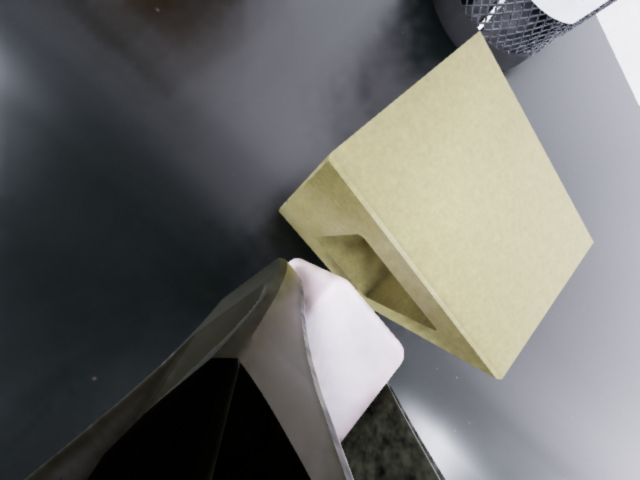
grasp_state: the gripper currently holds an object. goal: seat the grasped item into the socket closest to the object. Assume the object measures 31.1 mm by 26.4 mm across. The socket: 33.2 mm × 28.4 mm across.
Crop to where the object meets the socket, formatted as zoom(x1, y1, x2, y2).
zoom(290, 130, 540, 380)
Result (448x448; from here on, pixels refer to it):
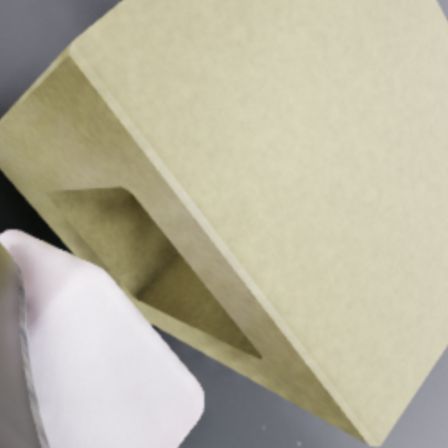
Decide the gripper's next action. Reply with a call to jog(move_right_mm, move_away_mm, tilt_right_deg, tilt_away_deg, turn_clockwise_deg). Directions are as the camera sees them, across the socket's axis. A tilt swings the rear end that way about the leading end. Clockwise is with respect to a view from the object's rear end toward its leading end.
jog(-0.1, 0.0, -1, 1, -6)
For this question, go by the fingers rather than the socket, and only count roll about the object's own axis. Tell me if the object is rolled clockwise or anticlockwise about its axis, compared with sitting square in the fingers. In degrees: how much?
1° anticlockwise
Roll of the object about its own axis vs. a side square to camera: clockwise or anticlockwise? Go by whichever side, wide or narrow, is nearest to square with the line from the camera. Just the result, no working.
Clockwise
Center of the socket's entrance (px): x=131, y=259
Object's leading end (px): x=97, y=295
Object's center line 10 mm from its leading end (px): x=50, y=346
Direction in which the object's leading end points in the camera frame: [0.70, -0.67, 0.24]
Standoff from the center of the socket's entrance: 8 mm
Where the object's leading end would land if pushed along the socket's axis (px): x=132, y=259
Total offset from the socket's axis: 0 mm
